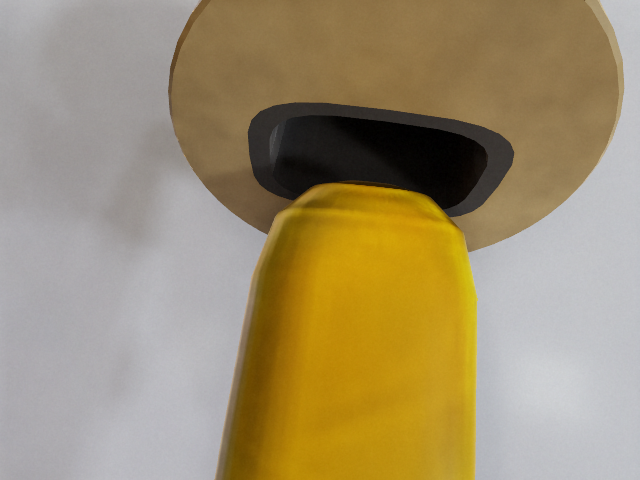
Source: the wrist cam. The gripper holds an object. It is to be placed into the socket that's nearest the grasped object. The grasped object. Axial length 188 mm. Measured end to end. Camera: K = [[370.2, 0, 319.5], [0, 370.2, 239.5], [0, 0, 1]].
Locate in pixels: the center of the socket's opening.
(372, 169)
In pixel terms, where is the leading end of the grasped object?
(371, 188)
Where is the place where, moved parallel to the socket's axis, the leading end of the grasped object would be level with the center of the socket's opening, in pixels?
(372, 170)
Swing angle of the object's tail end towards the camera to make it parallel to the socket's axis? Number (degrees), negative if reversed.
15
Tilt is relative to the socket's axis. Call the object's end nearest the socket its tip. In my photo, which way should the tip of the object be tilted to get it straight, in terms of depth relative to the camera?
Away from the camera
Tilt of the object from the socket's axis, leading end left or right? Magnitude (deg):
0°
